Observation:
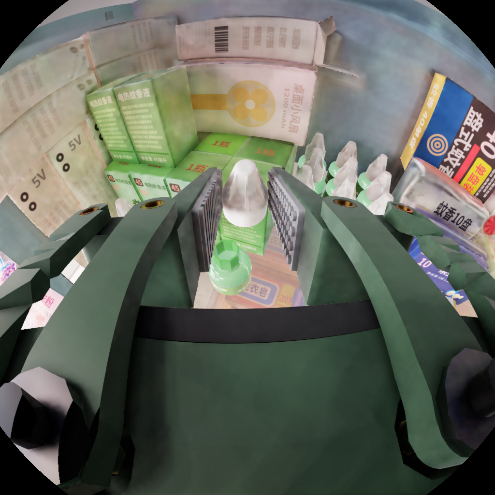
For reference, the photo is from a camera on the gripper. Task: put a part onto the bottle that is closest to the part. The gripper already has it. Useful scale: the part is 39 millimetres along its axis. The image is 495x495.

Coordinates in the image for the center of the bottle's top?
(226, 250)
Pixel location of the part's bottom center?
(244, 207)
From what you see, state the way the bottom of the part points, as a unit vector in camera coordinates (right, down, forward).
[-0.02, 0.32, 0.95]
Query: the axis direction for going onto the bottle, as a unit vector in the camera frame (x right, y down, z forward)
[0.01, 0.52, 0.85]
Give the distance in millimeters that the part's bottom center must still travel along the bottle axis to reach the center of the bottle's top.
45 mm
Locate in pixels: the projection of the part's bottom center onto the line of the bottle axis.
(219, 212)
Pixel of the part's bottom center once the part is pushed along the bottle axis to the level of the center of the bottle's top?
(246, 246)
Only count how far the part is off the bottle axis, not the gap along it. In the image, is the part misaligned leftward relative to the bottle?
No
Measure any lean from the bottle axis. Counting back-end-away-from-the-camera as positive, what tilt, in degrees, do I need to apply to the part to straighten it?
13 degrees
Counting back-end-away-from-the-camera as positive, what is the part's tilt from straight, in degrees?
-13 degrees
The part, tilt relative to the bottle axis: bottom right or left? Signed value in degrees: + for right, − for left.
0
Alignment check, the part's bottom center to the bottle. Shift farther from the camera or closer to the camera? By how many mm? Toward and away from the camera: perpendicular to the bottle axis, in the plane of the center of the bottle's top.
2 mm closer
